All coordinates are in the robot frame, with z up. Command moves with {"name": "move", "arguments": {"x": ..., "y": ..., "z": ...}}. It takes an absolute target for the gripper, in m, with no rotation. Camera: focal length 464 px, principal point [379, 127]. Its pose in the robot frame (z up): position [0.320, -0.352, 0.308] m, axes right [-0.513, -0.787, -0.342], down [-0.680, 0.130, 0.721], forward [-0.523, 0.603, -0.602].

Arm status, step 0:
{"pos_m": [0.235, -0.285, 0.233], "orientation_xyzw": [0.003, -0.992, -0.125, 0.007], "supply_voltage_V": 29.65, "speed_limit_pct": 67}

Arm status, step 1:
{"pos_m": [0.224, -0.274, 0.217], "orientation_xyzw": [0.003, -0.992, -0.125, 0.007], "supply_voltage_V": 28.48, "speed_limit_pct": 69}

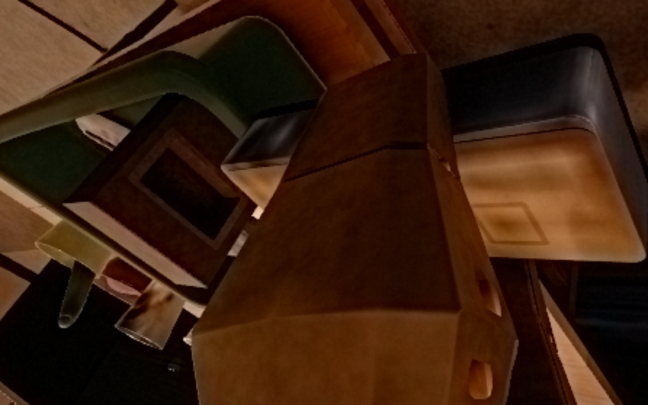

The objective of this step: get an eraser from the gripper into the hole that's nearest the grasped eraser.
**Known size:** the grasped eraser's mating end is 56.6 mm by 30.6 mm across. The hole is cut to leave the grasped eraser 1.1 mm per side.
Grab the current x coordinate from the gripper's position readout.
0.224

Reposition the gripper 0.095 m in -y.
{"name": "move", "arguments": {"x": 0.224, "y": -0.369, "z": 0.217}}

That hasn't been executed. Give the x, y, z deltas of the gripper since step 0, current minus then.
[-0.011, 0.011, -0.016]

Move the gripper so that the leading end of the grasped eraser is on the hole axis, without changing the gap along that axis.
{"name": "move", "arguments": {"x": 0.206, "y": -0.274, "z": 0.200}}
